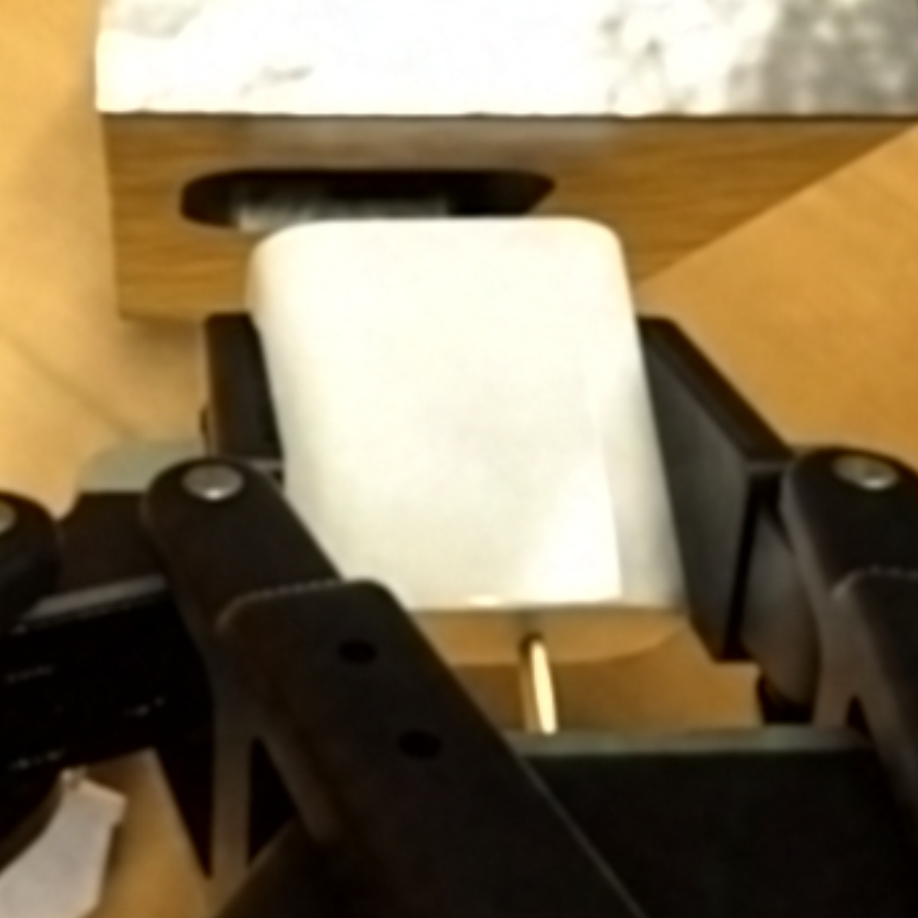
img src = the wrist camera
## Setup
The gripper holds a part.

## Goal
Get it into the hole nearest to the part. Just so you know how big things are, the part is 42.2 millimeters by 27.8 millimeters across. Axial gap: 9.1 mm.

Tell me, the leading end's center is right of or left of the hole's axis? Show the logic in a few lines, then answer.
Leading end at (426, 273), hole at (361, 201)
Gap along the axis ≈ 9.1 mm
Pushed straight in, it lands at (422, 198)
Its miss has a component of 61.0 px right
Scale that way ≈ 8.41 px/mm
Offset = 61.0 / 8.41 = 7.3 mm
=> Right
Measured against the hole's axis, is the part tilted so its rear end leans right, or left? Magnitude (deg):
Right, 3°
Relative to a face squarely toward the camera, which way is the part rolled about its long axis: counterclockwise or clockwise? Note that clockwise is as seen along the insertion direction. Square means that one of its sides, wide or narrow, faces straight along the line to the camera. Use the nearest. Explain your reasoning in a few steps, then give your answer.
Across its leading end, its midline runs from (247, 276) to (604, 270)
Square to the camera, that would run from (249, 291) to (610, 255)
So it's rolled about 11° clockwise
=> Clockwise
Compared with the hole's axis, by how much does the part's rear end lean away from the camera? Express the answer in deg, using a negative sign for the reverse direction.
-14
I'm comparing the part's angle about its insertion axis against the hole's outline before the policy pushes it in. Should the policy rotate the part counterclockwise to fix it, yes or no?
No.
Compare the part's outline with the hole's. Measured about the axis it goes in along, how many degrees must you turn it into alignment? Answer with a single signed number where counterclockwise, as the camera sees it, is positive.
-2 degrees
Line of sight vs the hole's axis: 75°
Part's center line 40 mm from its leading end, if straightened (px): (444, 630)
